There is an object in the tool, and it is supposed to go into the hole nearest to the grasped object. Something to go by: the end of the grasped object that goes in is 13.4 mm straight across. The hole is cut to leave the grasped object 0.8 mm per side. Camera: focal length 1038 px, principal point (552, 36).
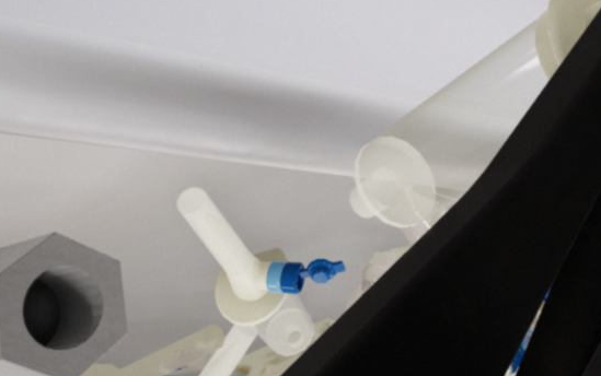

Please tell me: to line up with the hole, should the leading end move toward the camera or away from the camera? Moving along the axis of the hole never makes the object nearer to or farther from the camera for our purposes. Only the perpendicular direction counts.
toward
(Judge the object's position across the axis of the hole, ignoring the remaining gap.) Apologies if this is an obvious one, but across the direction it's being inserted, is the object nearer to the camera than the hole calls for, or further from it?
further
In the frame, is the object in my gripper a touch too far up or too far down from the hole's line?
up
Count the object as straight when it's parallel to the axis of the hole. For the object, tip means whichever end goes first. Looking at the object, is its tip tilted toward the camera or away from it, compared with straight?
away
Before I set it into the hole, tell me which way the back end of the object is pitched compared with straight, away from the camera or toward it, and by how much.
Toward the camera by 3°
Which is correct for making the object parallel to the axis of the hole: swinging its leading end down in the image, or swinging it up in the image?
up
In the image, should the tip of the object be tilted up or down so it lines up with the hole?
up
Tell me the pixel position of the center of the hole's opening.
(64, 307)
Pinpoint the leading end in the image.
(363, 201)
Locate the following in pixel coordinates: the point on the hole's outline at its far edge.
(102, 297)
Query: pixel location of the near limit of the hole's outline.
(23, 317)
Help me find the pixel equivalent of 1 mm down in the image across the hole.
5.6
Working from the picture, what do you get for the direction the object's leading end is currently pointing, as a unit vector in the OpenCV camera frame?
[-0.69, 0.47, 0.56]
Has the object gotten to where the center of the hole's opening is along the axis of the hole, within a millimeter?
no
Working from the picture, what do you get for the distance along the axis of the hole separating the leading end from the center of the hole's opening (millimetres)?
79.5
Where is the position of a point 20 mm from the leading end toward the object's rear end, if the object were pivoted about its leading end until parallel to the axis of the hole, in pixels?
(469, 176)
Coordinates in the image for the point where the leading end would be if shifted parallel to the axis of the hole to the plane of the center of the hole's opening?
(67, 274)
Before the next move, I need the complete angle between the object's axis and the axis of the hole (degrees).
13
